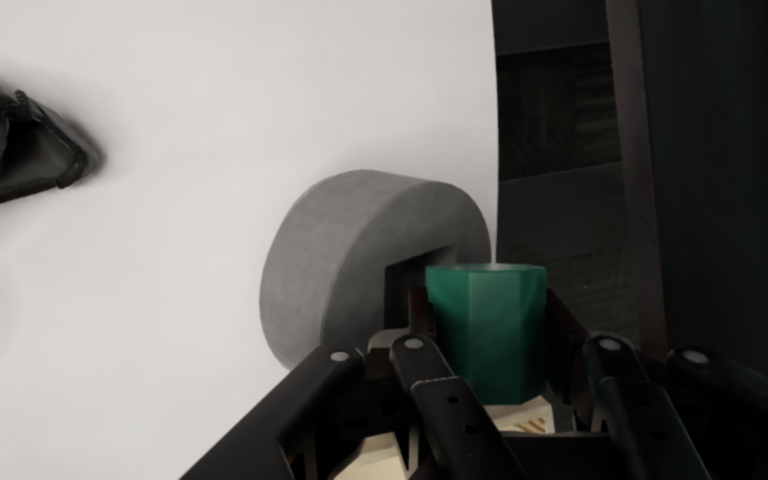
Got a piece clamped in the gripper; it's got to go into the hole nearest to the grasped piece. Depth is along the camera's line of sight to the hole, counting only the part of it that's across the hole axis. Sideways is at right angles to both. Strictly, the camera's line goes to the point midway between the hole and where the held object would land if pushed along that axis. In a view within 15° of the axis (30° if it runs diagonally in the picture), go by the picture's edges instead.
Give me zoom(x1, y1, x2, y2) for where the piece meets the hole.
zoom(240, 140, 540, 440)
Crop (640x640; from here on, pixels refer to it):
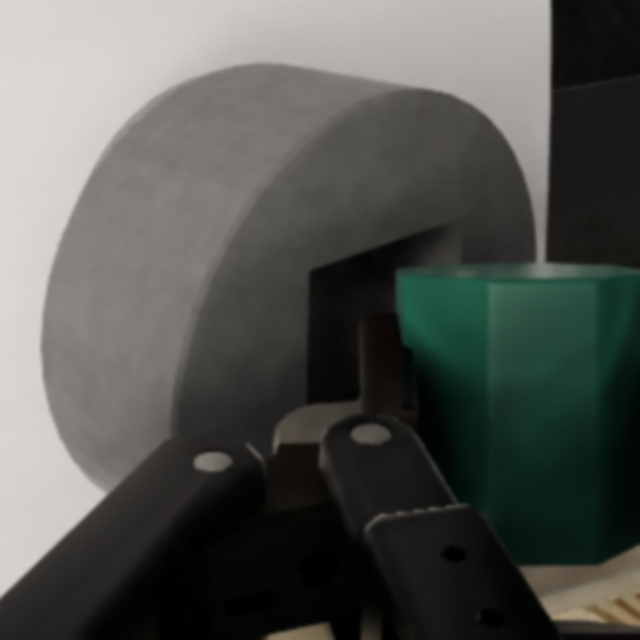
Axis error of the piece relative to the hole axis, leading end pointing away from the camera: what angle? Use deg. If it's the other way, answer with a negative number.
6
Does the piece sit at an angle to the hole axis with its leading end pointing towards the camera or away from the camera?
Away
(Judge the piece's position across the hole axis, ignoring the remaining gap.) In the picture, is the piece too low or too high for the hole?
It's too low in the picture.
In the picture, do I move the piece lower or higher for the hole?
Move it higher in the picture.
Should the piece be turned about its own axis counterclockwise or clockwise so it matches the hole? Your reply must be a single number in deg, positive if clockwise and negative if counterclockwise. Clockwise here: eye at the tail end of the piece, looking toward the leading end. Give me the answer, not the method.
-12
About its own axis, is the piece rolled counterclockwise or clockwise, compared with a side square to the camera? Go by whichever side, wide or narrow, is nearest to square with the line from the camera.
Counterclockwise
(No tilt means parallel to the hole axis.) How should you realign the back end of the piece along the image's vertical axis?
Tilt it down
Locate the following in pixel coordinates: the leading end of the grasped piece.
[425, 383]
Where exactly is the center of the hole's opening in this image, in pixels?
[387, 353]
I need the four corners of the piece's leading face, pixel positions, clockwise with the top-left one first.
[388, 267], [458, 263], [459, 491], [389, 513]
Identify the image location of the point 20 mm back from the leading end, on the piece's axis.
[526, 398]
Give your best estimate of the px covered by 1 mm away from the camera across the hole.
3.4
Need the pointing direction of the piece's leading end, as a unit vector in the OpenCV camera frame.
[-0.69, 0.01, 0.72]
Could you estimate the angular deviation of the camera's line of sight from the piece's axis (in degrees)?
51
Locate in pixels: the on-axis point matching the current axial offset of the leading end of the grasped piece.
[430, 371]
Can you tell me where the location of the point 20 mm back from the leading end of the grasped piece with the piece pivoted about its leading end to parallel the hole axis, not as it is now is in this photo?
[525, 427]
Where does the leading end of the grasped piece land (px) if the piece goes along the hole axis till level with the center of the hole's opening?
[382, 365]
